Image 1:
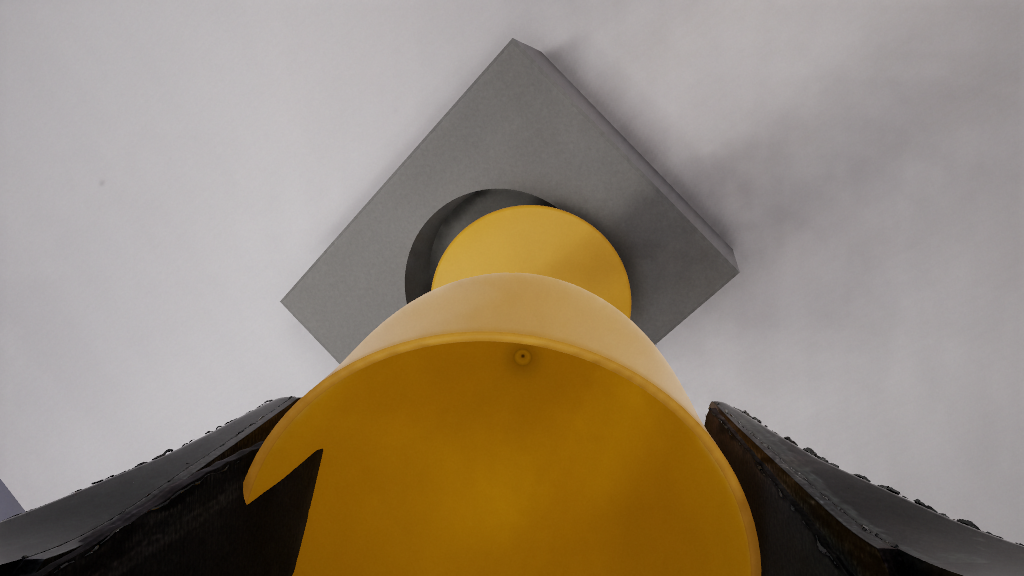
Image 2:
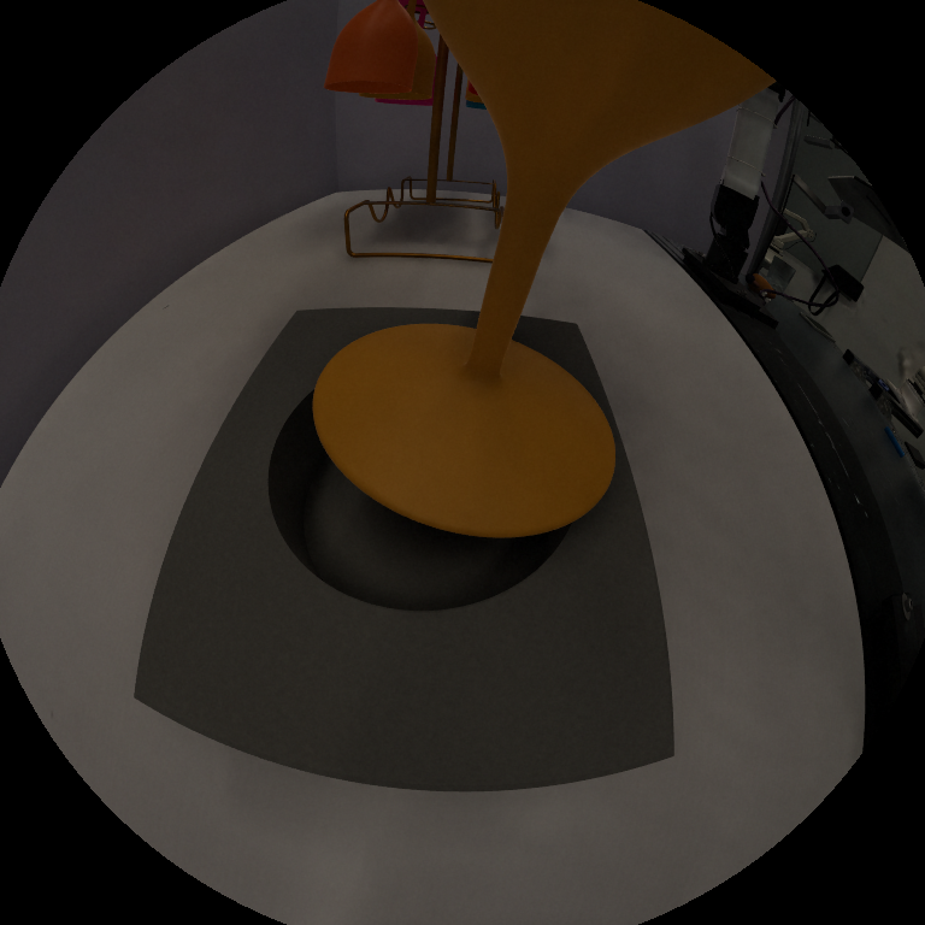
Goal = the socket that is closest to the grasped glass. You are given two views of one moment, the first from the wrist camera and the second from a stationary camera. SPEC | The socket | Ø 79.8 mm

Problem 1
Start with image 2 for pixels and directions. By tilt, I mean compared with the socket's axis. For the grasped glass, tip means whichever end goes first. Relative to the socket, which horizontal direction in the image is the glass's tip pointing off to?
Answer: Left
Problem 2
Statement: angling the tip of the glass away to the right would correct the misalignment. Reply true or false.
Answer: true
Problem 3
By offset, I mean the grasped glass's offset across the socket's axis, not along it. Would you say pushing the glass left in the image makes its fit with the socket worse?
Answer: No
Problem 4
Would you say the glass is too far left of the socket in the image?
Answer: No
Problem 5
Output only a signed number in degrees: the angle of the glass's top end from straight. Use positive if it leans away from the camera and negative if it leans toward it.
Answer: 6
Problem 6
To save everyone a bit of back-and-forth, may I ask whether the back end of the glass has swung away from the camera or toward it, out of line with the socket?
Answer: Away
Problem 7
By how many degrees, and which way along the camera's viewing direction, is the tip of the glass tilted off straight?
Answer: 6° toward the camera
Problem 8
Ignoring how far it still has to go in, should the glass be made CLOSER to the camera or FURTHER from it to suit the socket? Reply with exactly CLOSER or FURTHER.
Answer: CLOSER
